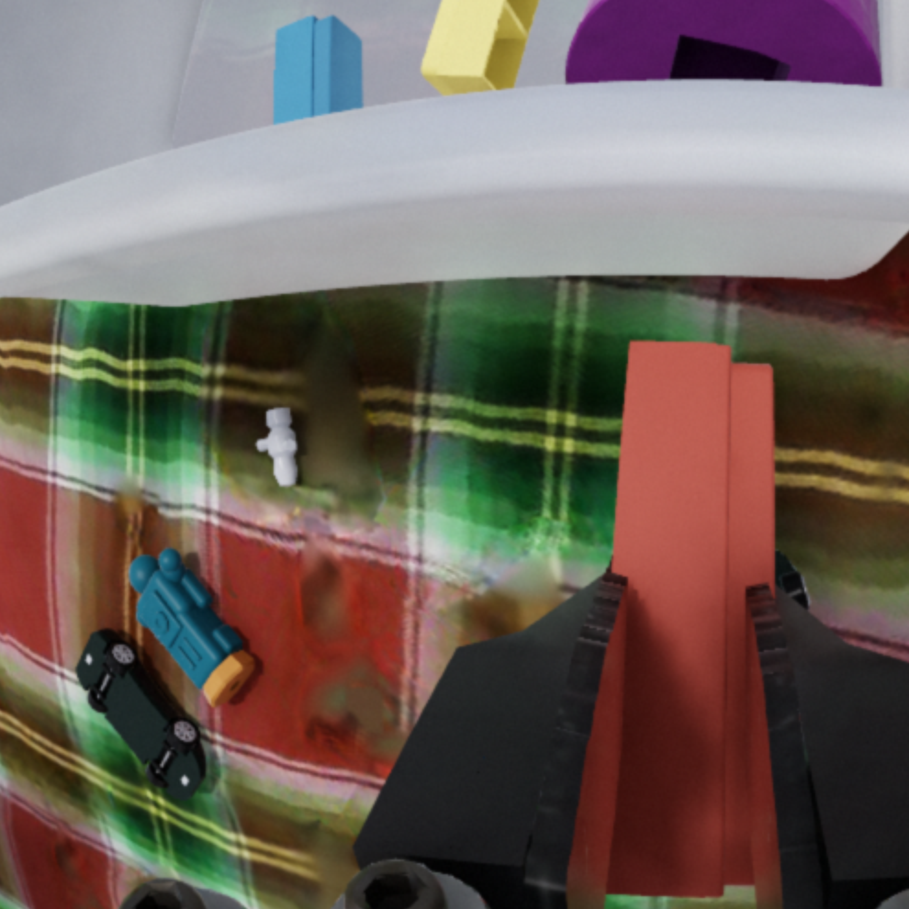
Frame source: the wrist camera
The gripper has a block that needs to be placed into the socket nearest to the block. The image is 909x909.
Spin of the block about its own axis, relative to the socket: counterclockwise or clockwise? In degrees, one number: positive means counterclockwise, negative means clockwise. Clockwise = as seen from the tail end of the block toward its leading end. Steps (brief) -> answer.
Across its leading end, its midline runs from (635, 385) to (766, 389)
Matched to the socket, that would run from (635, 379) to (764, 395)
So it's rolled about 11° counterclockwise
Final answer: 11
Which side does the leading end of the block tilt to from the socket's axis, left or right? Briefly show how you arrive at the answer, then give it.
Leading end at (701, 387)
50 mm back along its center line: (689, 749)
If it were straight, that would be at (659, 748)
The difference has a component of 29.6 px right
At about 8.19 px/mm, that's 29.6 / 8.19 = 3.6 mm
Its tail end leans asin(3.6 / 50) = 4° that way, so its leading end points left
Final answer: left
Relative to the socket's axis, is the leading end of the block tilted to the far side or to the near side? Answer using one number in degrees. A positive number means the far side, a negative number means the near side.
2
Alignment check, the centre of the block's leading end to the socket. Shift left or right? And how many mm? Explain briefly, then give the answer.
Leading end at (701, 387), socket at (721, 96)
Gap along the axis ≈ 64.5 mm
Pushed straight in, it lands at (740, 97)
Its miss has a component of 18.8 px right
Scale that way ≈ 5.34 px/mm
Offset = 18.8 / 5.34 = 3.5 mm
Final answer: left, 3.5 mm
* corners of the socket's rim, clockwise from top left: (679, 34), (793, 60), (758, 152), (657, 130)
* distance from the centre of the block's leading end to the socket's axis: 3.5 mm
